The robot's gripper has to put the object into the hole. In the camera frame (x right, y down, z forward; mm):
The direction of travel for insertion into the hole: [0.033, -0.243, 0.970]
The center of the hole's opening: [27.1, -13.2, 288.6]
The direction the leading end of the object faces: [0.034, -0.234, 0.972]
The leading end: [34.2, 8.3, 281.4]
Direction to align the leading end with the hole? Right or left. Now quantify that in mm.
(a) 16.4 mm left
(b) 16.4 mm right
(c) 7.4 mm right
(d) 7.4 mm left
d

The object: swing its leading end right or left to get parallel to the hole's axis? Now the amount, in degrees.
0 degrees

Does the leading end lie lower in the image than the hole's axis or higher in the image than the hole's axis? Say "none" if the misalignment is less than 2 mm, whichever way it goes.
Lower
